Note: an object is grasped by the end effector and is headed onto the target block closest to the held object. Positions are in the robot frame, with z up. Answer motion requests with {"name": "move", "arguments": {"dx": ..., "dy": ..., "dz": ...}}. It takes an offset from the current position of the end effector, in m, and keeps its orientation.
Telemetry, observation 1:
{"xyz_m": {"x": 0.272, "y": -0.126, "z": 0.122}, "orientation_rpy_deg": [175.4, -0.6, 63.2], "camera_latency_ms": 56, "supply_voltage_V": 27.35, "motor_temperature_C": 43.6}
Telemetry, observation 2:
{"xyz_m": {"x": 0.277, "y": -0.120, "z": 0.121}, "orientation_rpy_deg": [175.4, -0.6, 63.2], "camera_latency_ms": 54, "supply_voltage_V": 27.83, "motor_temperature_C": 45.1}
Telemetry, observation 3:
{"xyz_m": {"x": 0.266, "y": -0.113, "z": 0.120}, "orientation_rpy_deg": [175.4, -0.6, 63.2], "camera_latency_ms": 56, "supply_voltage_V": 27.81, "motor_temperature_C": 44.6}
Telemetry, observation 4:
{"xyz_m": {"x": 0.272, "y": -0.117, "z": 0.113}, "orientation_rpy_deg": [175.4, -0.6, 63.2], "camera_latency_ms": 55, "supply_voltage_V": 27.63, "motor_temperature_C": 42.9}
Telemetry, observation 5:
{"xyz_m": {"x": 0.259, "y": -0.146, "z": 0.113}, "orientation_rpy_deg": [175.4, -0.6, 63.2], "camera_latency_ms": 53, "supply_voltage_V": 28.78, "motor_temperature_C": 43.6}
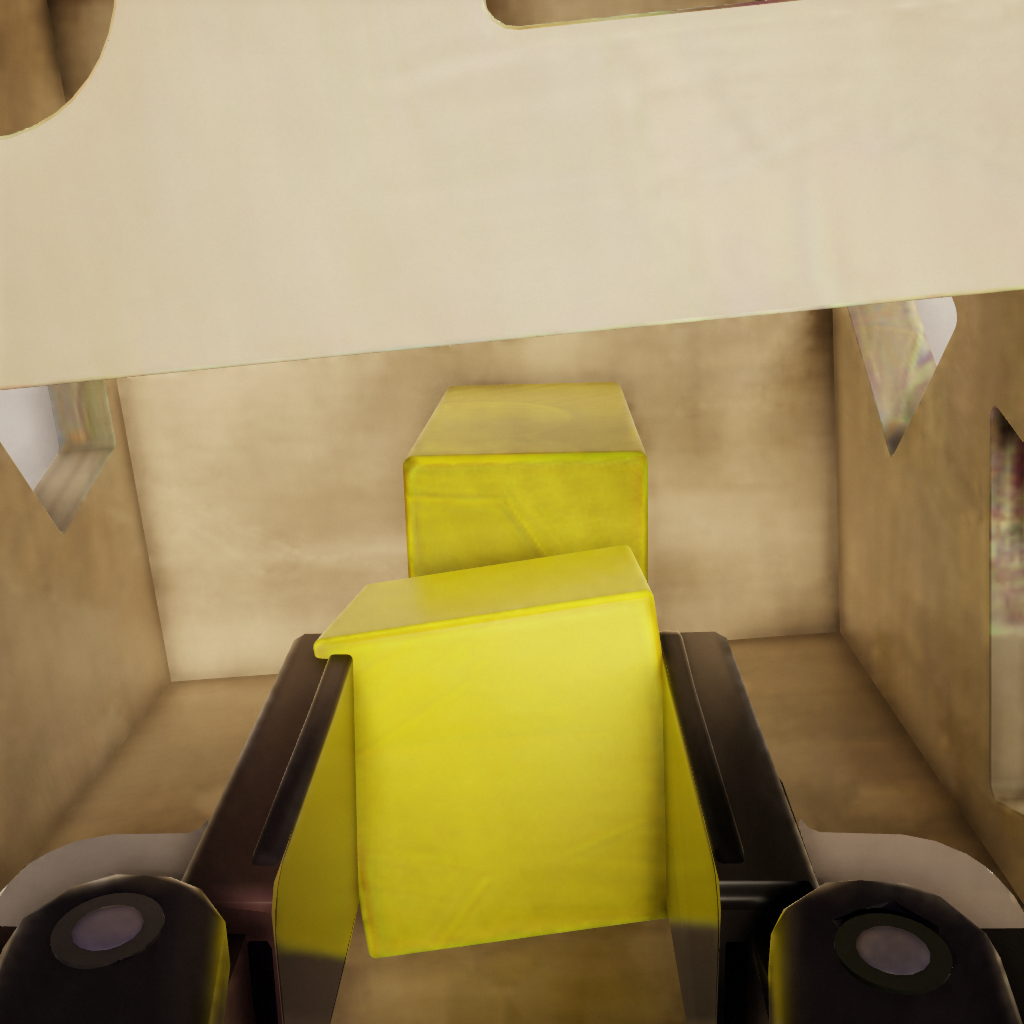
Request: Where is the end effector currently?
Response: {"x": 0.259, "y": -0.146, "z": 0.113}
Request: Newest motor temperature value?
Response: 43.6 C
